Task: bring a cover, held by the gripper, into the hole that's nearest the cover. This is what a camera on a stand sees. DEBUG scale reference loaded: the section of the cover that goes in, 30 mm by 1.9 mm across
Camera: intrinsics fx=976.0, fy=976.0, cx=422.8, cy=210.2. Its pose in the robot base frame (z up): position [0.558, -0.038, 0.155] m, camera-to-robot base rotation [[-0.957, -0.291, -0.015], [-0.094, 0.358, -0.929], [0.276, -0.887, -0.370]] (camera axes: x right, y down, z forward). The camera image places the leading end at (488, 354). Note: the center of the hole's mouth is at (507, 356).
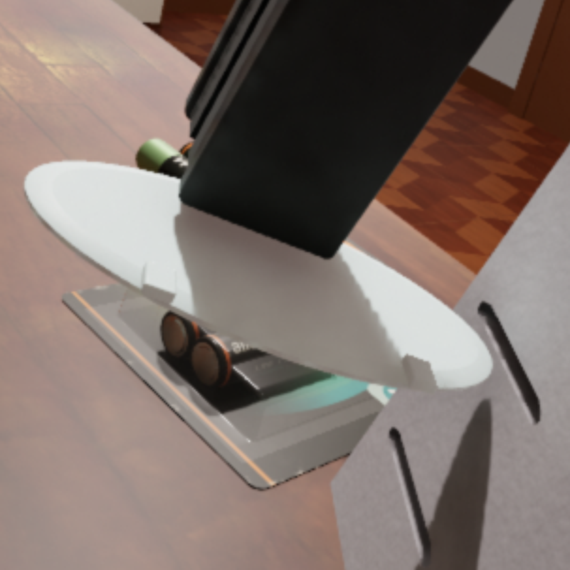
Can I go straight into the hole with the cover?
No. Tilt the cover's tail end 3° toward the top of the picture, pivoting on its leading end. Shift the cover 0.9 mm toward the top of the picture and 2.2 mm toward the viewer. Then slide it straight in.
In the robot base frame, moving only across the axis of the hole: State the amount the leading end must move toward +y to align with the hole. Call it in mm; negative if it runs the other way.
1.4
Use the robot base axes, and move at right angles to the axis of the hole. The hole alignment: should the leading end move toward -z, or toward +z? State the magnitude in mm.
+z, 1.7 mm
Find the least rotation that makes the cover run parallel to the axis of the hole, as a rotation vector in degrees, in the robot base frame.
[1, -3, -1]
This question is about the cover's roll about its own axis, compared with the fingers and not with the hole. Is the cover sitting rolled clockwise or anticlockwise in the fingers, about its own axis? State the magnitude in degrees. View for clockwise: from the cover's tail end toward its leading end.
Anticlockwise, 6°
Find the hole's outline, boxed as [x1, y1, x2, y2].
[478, 302, 540, 423]
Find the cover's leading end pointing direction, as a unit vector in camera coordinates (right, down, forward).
[0.85, 0.37, 0.38]
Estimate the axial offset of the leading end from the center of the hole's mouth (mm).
1.8 mm
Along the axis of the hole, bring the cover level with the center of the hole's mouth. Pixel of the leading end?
(497, 358)
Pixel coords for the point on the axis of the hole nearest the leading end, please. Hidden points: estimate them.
(497, 351)
